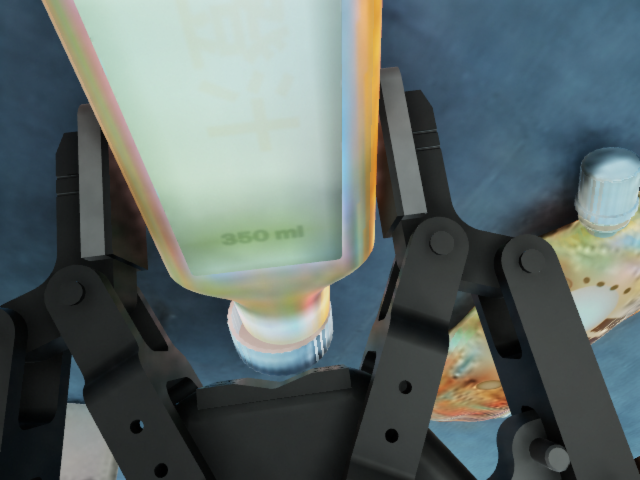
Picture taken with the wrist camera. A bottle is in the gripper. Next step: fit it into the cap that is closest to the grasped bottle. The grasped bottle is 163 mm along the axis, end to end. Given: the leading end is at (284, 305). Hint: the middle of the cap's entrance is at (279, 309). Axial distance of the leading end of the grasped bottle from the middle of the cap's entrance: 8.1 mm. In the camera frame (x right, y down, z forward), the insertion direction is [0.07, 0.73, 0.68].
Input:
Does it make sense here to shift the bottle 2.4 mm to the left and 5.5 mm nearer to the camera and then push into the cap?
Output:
No. That move goes the wrong way. Swing the bottle's back end 4° further from the camera, pivoting on its leading end. Shift the bottle 2.4 mm to the left and 5.5 mm further from the camera. Then guide it straight in.
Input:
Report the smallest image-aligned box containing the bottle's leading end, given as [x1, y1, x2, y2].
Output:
[240, 270, 329, 344]
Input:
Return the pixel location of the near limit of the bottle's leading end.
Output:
(292, 343)
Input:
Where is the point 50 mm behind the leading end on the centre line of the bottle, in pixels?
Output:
(265, 206)
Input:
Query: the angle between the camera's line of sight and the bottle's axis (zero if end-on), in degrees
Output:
36°
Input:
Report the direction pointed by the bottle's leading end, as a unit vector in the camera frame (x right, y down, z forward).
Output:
[0.06, 0.68, 0.73]
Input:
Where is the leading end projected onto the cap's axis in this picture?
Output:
(276, 295)
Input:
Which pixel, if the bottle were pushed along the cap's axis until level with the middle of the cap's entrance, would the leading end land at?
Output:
(287, 318)
